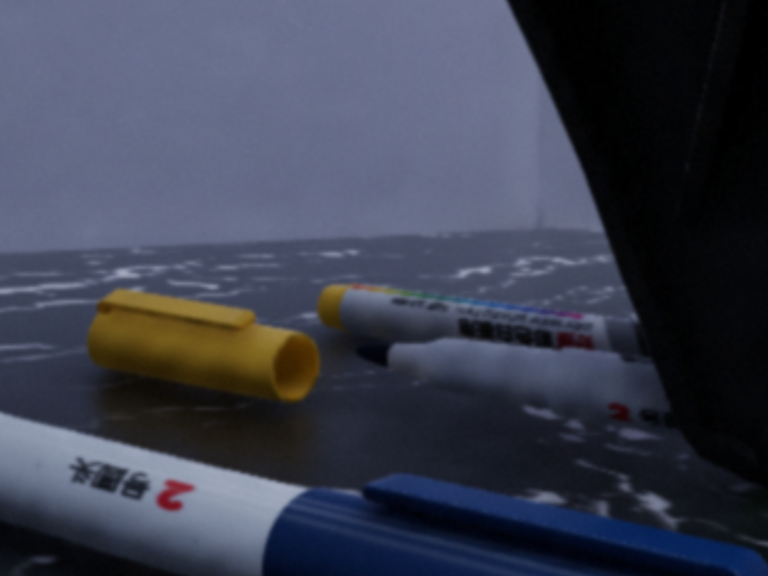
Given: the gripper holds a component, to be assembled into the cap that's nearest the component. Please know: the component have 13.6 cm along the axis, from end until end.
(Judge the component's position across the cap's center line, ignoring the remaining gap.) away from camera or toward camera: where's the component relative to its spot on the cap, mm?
away from camera, 9.5 mm
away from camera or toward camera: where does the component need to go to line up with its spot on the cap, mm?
toward camera, 9.5 mm
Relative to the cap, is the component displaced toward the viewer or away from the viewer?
Away from the viewer
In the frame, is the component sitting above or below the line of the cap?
Above
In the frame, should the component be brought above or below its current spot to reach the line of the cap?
Below
